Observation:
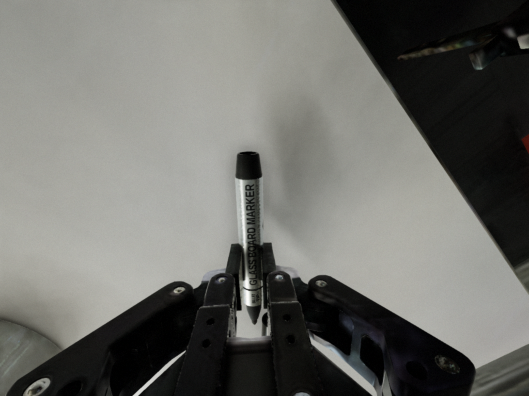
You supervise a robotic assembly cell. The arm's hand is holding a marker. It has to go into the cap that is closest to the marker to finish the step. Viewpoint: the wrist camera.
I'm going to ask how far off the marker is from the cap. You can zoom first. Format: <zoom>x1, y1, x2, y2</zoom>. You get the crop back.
<zoom>180, 256, 320, 396</zoom>
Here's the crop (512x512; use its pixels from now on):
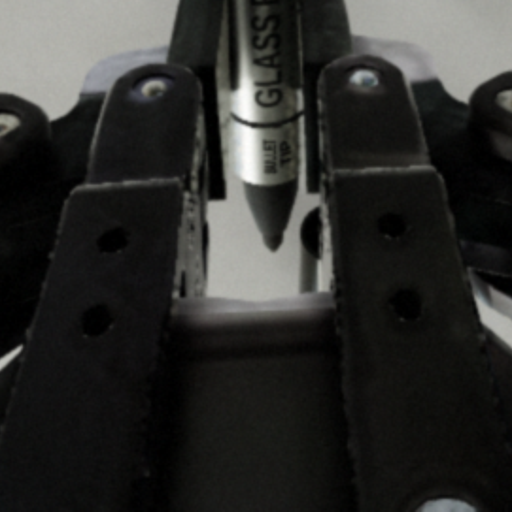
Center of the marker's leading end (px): (273, 250)
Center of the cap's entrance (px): (334, 231)
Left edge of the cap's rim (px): (304, 232)
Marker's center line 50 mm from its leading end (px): (265, 33)
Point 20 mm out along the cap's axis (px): (334, 164)
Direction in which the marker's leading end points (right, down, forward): [0.01, 0.94, 0.35]
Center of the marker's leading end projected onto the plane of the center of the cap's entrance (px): (276, 312)
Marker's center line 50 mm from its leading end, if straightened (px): (263, 43)
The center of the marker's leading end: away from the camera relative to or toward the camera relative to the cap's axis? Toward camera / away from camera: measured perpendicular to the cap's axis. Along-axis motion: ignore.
Toward
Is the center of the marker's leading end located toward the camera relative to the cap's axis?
Yes
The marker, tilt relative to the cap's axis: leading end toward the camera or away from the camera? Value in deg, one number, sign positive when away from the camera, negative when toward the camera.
-3
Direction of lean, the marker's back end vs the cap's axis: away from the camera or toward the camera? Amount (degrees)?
Away, 3°
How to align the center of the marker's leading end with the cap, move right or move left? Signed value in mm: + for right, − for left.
13
